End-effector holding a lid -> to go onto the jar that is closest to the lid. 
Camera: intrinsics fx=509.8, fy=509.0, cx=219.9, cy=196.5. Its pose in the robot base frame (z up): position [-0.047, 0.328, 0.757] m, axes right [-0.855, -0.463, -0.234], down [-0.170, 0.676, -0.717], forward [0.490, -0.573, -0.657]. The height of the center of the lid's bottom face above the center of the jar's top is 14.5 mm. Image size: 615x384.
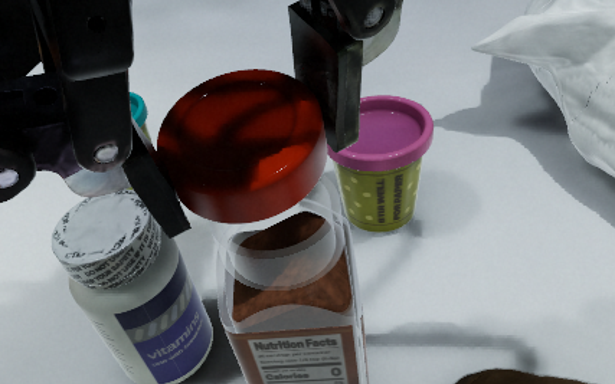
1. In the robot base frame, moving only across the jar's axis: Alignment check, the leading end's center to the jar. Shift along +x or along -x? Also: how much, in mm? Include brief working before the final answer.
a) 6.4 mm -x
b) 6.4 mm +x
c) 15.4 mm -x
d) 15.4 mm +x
Move right ≈ 3.7 mm, along [-0.83, -0.56, 0.00]
Move farther from the camera ≈ -5.9 mm, along [0.56, -0.83, 0.00]
x: 3.7 × -0.83 + -5.9 × 0.56 = -6.4 mm
Answer: a

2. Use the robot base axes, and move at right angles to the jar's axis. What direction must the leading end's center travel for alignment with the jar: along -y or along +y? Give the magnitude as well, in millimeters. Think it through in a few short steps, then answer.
Move right ≈ 3.7 mm, along [-0.83, -0.56, 0.00]
Move farther from the camera ≈ -5.9 mm, along [0.56, -0.83, 0.00]
y: 3.7 × -0.56 + -5.9 × -0.83 = 2.8 mm
Answer: 2.8 mm +y

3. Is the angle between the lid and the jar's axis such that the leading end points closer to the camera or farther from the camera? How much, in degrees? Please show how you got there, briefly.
If it were straight, the lid would be seen about 52° from end-on
It's seen about 43° from end-on
Its back end leans 52 - 43 = 9° closer to the camera, so its leading end points farther from the camera
Answer: 9° farther

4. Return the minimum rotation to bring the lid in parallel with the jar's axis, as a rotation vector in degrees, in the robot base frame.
[9, 4, 0]

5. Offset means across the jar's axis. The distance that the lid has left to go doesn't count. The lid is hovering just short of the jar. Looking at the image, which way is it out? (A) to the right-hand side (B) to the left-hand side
B

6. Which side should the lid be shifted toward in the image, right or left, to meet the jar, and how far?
Right, 3.7 mm

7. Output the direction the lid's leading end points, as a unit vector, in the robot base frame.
[0.07, -0.15, -0.99]

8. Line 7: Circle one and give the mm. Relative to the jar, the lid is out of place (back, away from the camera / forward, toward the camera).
Back, away from the camera, 5.9 mm

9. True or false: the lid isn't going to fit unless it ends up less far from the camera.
True

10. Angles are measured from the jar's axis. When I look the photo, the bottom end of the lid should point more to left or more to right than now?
left

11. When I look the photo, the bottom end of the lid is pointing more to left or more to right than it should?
right

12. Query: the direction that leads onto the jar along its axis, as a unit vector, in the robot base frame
[0.00, 0.00, -1.00]
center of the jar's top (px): [272, 206]
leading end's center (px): [246, 158]
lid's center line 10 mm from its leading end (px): [239, 133]
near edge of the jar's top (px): [285, 255]
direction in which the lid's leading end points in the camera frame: [0.24, 0.59, 0.77]
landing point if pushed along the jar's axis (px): [256, 195]
